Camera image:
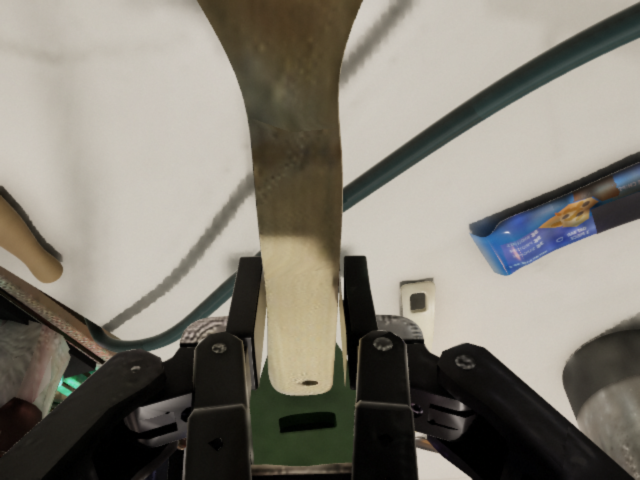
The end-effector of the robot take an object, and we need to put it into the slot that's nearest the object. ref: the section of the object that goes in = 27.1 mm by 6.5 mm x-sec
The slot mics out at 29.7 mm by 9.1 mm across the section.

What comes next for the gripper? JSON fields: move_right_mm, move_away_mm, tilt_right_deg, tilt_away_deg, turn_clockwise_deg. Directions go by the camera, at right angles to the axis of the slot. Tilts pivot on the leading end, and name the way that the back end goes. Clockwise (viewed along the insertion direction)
{"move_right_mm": 2.0, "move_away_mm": -2.5, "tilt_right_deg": 1, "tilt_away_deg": 7, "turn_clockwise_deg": -5}
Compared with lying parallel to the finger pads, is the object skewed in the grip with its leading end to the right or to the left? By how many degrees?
0°
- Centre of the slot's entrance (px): (307, 421)
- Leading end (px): (302, 389)
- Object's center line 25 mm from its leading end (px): (301, 371)
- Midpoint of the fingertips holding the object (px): (301, 280)
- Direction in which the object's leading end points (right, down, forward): [-0.01, 0.56, 0.83]
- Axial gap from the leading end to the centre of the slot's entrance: 31.7 mm
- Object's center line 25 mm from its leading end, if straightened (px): (302, 364)
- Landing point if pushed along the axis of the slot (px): (303, 416)
